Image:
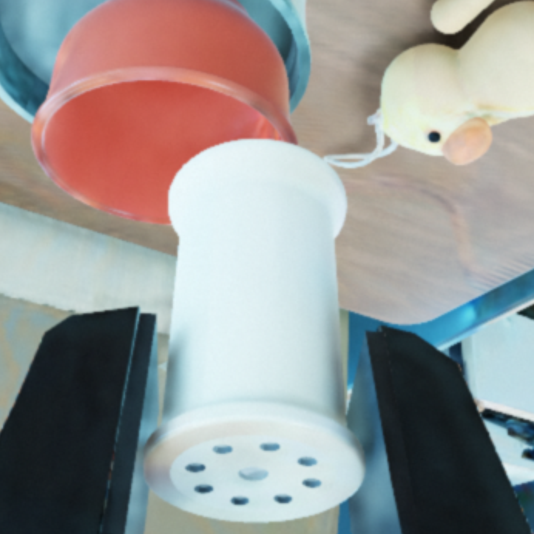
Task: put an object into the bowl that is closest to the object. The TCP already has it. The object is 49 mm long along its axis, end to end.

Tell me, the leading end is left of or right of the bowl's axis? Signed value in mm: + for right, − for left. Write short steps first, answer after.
Leading end at (257, 204), bowl at (166, 159)
Gap along the axis ≈ 12.1 mm
Pushed straight in, it lands at (259, 144)
Its miss has a component of 91.9 px right
Scale that way ≈ 5.74 px/mm
Offset = 91.9 / 5.74 = 16.0 mm
So: 16.0
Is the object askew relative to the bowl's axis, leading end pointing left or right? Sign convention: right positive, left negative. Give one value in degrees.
0
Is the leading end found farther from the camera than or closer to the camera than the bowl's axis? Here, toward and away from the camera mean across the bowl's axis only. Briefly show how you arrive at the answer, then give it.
Leading end at (257, 204), bowl at (166, 159)
Gap along the axis ≈ 12.1 mm
Pushed straight in, it lands at (259, 144)
Its miss has a component of 21.7 px closer to the camera
Scale that way ≈ 3.3 px/mm
Offset = 21.7 / 3.3 = 6.6 mm
So: closer
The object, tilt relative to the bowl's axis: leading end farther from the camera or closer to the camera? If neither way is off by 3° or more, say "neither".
farther
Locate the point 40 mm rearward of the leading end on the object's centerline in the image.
(254, 415)
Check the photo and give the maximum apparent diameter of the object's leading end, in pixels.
177 px
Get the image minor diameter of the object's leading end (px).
123 px
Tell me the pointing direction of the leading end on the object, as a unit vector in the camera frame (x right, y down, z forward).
[0.01, -0.76, 0.65]
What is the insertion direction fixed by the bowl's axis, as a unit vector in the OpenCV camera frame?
[0.02, -0.88, 0.47]
